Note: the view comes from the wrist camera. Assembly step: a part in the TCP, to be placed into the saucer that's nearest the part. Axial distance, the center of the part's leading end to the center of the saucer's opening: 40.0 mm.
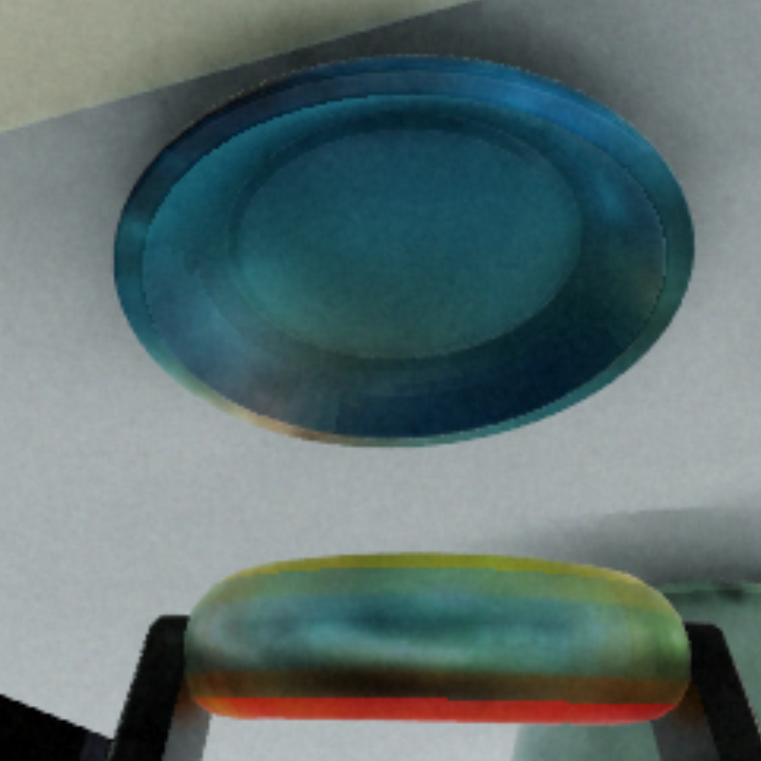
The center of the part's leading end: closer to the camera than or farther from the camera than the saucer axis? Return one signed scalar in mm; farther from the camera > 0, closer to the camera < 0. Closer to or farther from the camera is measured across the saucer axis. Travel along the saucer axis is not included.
22
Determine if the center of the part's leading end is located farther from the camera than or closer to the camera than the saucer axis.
farther
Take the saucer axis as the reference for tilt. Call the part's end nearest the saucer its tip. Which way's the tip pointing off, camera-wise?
Toward the camera.
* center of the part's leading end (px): (433, 580)
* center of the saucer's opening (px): (400, 305)
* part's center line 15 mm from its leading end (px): (434, 686)
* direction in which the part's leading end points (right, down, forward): [0.02, -0.87, 0.48]
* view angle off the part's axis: 83°
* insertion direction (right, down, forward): [0.01, -0.73, 0.68]
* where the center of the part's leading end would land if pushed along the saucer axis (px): (428, 379)
